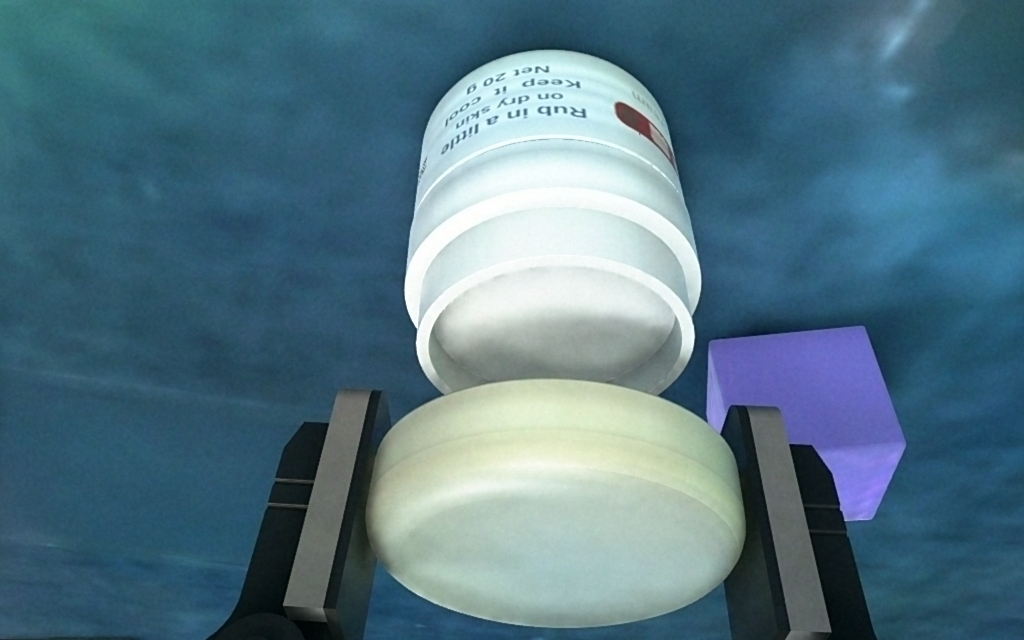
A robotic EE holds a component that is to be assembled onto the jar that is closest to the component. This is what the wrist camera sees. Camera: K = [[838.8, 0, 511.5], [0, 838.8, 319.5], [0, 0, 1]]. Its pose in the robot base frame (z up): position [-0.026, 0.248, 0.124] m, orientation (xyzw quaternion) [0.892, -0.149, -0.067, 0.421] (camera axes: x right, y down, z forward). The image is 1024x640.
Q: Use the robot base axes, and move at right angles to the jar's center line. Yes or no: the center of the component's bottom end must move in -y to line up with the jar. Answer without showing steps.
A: No

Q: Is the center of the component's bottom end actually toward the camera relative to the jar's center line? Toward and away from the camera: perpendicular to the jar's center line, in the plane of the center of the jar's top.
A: No

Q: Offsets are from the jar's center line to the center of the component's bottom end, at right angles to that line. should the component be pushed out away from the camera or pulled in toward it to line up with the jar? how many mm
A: pulled in toward the camera, 9 mm

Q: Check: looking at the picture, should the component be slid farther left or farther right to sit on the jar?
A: Farther right

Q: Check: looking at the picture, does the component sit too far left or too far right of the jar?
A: Too far left

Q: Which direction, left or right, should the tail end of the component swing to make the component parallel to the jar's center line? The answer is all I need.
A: Right

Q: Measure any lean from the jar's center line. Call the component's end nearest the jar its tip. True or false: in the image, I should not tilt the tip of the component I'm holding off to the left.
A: False

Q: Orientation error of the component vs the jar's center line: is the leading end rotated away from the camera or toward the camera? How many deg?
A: Away, 1 degree

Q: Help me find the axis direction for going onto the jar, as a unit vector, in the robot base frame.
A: [0.00, 0.00, -1.00]

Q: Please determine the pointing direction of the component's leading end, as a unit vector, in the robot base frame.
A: [0.05, -0.03, -1.00]
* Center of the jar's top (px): [554, 351]
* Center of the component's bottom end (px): [554, 481]
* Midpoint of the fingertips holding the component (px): [554, 444]
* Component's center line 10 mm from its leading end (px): [552, 542]
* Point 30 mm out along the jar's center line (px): [563, 526]
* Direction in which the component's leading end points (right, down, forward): [0.05, -0.76, 0.64]
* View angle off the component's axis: 61 degrees
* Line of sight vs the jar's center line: 53 degrees
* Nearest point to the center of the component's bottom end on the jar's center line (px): [559, 450]
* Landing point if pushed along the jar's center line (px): [550, 385]
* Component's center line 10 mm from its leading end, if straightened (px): [556, 542]
